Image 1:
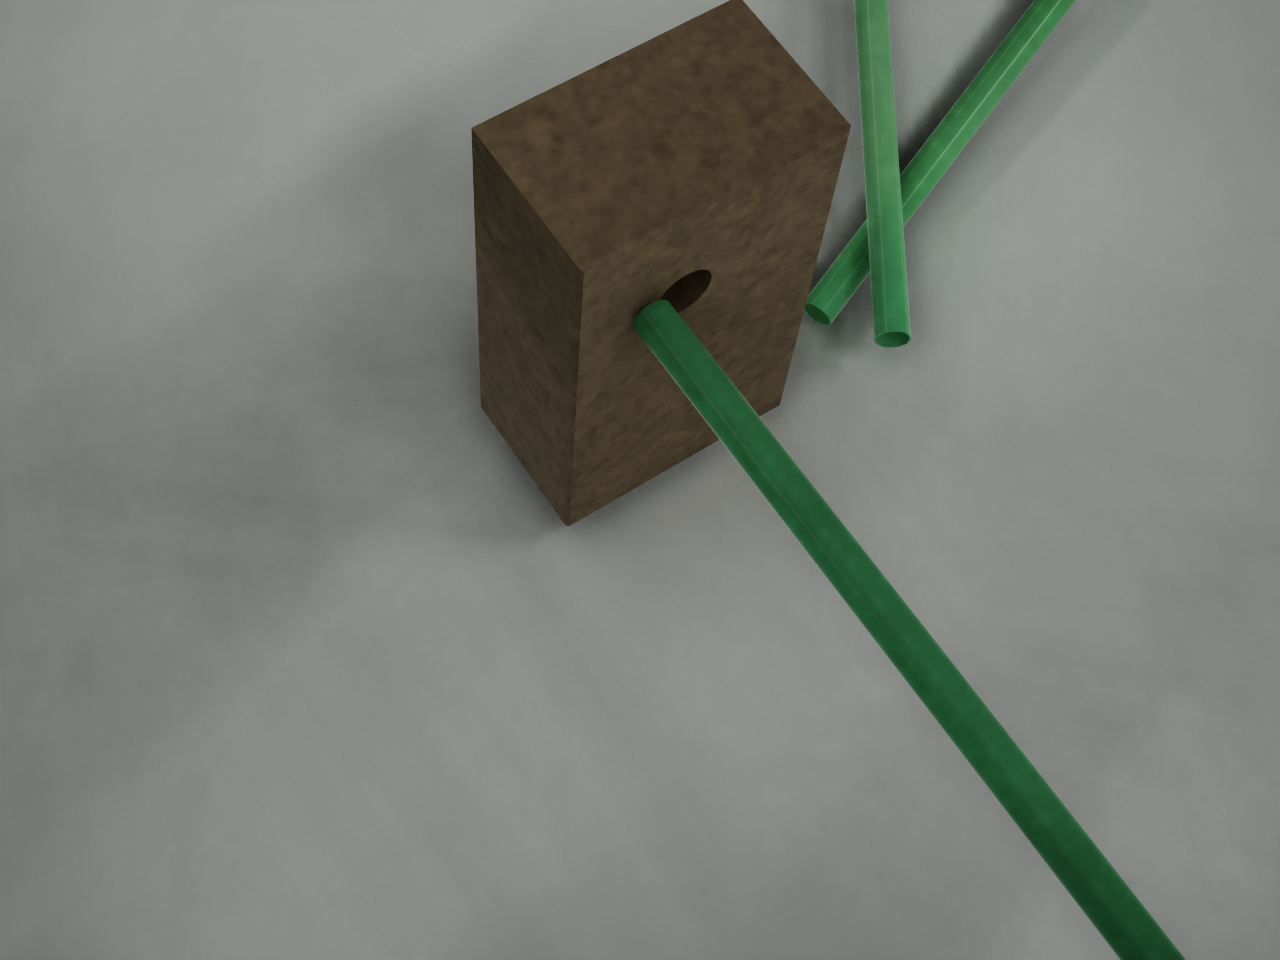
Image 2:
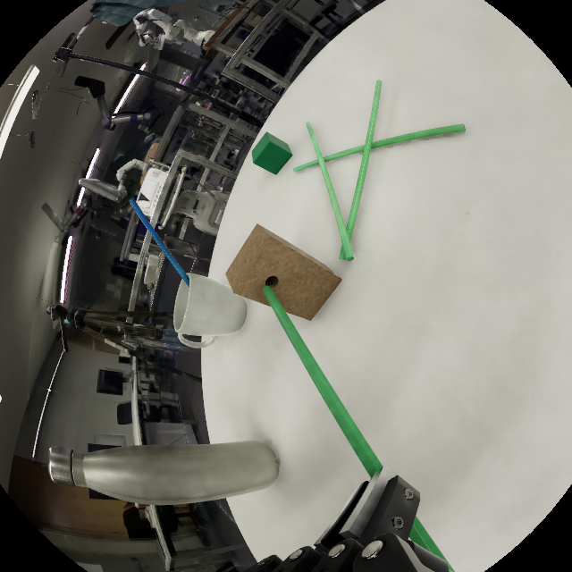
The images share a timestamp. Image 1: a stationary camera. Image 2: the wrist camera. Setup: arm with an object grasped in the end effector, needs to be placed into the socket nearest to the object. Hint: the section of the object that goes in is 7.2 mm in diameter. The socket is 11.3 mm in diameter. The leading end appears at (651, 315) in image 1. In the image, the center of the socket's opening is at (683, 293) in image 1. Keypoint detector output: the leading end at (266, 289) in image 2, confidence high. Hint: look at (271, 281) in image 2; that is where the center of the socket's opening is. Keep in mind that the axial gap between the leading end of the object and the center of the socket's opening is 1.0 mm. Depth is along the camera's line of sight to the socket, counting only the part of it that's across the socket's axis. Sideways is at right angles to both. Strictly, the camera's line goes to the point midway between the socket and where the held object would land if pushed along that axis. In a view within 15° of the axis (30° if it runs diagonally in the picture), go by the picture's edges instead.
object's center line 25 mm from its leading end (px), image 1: (737, 424)
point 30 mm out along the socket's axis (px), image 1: (788, 427)
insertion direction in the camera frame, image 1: [-0.56, -0.75, 0.35]
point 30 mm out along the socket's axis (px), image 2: (287, 303)
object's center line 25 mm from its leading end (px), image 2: (277, 307)
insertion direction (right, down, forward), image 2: [-0.41, -0.52, 0.75]
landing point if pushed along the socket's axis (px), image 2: (266, 288)
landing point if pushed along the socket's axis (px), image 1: (648, 311)

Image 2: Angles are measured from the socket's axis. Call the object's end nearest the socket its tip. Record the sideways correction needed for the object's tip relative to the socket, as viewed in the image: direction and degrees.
Left, 2°

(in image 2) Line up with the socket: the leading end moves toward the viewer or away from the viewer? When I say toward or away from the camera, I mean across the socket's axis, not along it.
toward

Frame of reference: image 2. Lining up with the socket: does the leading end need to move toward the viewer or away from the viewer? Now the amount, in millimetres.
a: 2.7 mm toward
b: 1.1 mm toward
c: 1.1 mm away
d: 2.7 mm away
a

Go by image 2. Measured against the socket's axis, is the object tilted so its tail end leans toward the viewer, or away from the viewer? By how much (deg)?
2° toward

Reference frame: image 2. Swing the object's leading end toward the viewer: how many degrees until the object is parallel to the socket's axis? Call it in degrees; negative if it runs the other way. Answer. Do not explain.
2
